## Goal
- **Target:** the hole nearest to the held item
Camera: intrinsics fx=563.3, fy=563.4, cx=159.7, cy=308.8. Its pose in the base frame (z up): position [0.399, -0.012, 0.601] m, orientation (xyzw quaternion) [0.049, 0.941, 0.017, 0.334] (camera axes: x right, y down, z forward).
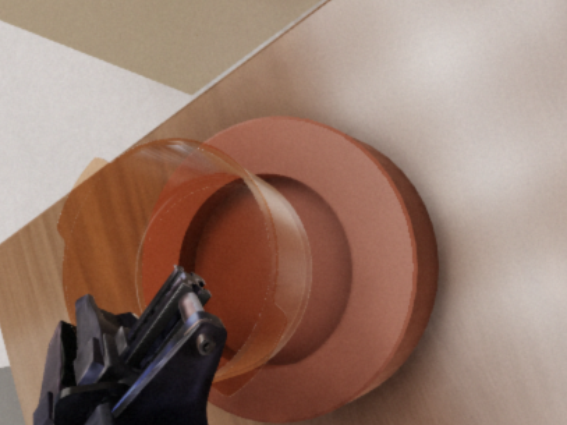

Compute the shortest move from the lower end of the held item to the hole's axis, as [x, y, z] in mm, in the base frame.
[-0.5, -0.1, 0.0]

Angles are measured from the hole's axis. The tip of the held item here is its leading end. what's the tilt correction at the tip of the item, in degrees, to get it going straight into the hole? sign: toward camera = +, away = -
+5°

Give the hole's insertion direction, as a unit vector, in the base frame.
[0.00, 0.00, -1.00]

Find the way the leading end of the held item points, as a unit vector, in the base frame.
[0.09, 0.07, -0.99]

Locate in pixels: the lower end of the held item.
[213, 274]

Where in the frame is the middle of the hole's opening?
[255, 272]

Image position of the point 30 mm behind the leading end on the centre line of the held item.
[171, 269]

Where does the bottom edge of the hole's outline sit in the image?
[258, 369]

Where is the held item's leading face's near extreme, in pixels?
[313, 272]

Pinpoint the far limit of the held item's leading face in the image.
[132, 276]

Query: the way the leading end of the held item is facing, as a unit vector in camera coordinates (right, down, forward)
[0.56, 0.01, 0.83]

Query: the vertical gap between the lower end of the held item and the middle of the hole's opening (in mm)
32 mm

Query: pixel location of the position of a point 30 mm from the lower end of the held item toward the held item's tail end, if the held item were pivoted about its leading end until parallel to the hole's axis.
[166, 276]

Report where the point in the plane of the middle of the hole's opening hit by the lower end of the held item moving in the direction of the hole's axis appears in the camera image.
[254, 273]
